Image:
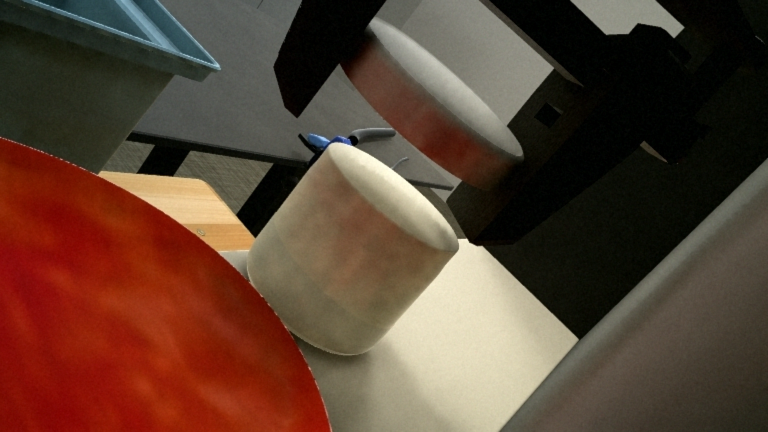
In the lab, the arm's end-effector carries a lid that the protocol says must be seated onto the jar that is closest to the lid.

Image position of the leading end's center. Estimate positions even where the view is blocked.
x=419, y=116
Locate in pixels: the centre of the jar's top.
x=396, y=194
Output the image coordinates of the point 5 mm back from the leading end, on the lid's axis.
x=435, y=98
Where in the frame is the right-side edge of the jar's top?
x=460, y=247
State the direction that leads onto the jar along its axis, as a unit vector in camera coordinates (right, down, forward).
[-0.61, 0.74, 0.28]
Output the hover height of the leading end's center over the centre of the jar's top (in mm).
19.0 mm
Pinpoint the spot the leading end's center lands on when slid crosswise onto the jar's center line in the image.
x=447, y=132
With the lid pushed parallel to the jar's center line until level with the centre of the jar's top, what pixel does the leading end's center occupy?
x=366, y=183
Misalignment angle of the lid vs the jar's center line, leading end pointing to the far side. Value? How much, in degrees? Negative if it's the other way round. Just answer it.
5.2
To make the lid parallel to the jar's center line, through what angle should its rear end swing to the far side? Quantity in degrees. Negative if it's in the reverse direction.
5.2
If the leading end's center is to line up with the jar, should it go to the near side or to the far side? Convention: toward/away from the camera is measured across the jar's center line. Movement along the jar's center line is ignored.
far side
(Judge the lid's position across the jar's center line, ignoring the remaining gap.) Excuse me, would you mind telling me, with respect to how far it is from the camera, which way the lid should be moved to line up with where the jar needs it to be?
Farther from the camera
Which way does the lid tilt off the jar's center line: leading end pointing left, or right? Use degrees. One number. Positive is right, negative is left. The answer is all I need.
-2.5
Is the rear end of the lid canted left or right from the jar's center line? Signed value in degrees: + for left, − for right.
-2.5
